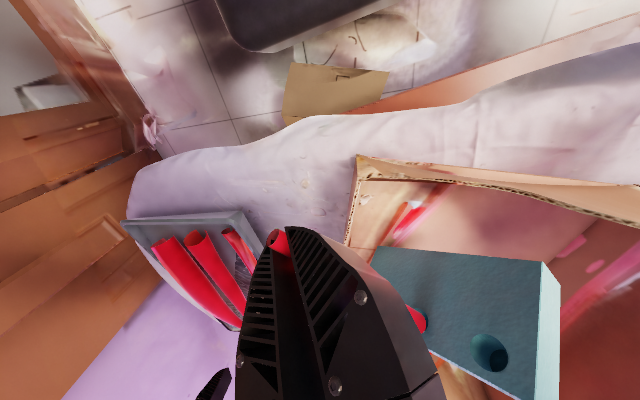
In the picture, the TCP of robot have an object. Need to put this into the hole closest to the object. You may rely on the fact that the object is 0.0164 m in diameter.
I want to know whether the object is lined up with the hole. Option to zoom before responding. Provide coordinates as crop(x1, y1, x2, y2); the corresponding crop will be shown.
crop(370, 280, 470, 380)
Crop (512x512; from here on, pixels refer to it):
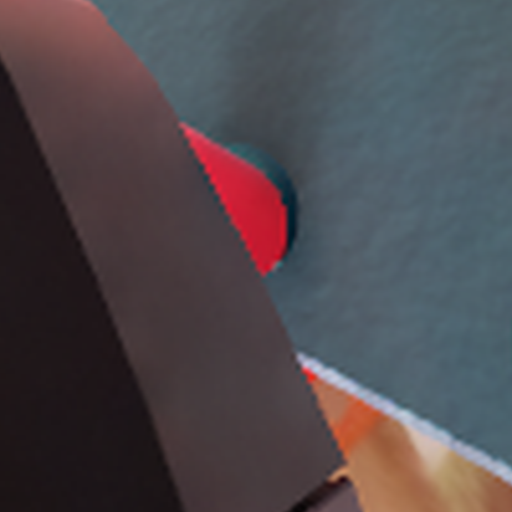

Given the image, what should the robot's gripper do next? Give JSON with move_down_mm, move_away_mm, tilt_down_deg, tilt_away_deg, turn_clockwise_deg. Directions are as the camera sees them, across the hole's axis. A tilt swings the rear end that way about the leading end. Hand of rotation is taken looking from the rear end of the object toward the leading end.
{"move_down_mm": -2.0, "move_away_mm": 2.1, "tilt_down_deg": -2, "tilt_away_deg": 8, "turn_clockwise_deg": 0}
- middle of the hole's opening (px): [239, 208]
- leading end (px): [230, 218]
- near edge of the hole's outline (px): [293, 245]
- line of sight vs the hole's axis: 34.5°
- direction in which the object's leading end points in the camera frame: [0.69, 0.57, 0.45]
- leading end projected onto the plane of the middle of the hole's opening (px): [245, 228]
